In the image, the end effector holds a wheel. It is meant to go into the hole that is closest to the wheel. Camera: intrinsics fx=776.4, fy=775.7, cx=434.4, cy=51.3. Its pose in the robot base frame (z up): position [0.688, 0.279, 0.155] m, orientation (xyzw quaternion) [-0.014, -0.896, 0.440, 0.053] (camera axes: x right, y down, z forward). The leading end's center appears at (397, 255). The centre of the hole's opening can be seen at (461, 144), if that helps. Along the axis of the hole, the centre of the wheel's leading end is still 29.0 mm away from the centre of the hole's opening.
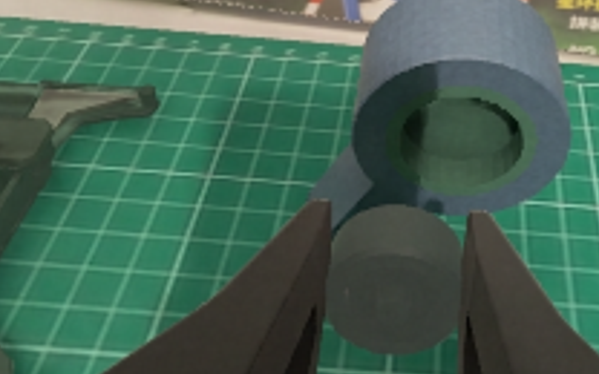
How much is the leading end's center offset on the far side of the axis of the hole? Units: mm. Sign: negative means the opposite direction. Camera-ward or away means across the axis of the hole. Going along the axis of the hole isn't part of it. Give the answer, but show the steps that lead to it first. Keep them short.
Leading end at (397, 255), hole at (461, 144)
Gap along the axis ≈ 29.0 mm
Pushed straight in, it lands at (405, 130)
Its miss has a component of 12.7 px to the near side
Scale that way ≈ 3.83 px/mm
Offset = 12.7 / 3.83 = 3.3 mm
Final answer: -3.3
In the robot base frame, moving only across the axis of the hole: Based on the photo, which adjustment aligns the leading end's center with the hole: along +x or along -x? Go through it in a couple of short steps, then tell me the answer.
Move right ≈ 10.5 mm, along [-0.99, 0.09, 0.06]
Move to the far side ≈ 3.3 mm, along [-0.06, 0.01, -1.00]
x: 10.5 × -0.99 + 3.3 × -0.06 = -10.6 mm
Final answer: -x
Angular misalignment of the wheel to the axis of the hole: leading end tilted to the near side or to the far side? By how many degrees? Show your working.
If it were straight, the wheel would be seen about 52° from end-on
It's seen about 41° from end-on
Its back end leans 52 - 41 = 11° to the near side, so its leading end points to the far side
Final answer: 11 deg to the far side
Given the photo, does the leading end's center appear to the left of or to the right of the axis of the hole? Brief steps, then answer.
Leading end at (397, 255), hole at (461, 144)
Gap along the axis ≈ 29.0 mm
Pushed straight in, it lands at (405, 130)
Its miss has a component of 55.6 px left
Scale that way ≈ 5.27 px/mm
Offset = 55.6 / 5.27 = 10.6 mm
Final answer: Left
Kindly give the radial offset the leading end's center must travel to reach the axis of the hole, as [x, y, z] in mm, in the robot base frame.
[-10.7, 0.9, -2.6]
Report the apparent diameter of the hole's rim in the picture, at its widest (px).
125
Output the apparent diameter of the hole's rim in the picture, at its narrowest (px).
90
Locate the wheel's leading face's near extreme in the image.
(397, 201)
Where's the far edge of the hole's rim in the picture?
(458, 187)
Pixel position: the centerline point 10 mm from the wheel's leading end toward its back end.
(393, 301)
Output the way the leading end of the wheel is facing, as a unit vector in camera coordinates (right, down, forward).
[0.01, -0.44, 0.90]
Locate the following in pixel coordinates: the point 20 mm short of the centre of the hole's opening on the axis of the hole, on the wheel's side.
(462, 226)
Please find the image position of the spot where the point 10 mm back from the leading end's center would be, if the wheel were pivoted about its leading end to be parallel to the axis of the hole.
(393, 310)
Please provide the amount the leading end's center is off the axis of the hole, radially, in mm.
11.1
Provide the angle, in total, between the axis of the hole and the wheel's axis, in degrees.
11
